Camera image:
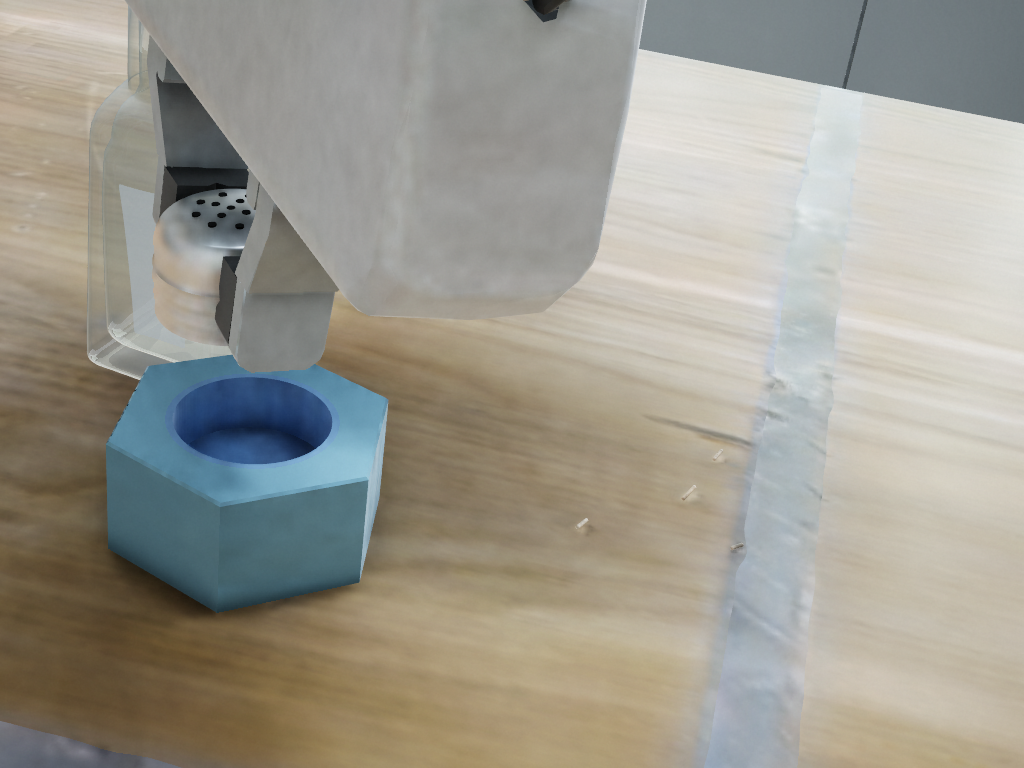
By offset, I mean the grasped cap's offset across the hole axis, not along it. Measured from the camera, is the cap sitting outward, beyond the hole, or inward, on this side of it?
Outward

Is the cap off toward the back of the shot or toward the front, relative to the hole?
Toward the back

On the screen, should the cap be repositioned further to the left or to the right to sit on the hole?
It should be repositioned further to the right.

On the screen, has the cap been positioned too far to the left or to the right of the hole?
It has been positioned too far to the left.

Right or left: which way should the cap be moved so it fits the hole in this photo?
right

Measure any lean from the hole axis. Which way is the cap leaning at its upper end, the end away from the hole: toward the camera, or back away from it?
Toward the camera

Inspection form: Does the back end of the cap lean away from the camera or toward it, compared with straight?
The back end leans 2° toward the camera.

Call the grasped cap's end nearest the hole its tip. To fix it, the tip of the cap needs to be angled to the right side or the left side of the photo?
It needs to be angled to the left side.

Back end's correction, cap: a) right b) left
a

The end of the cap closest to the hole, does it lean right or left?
It leans right.
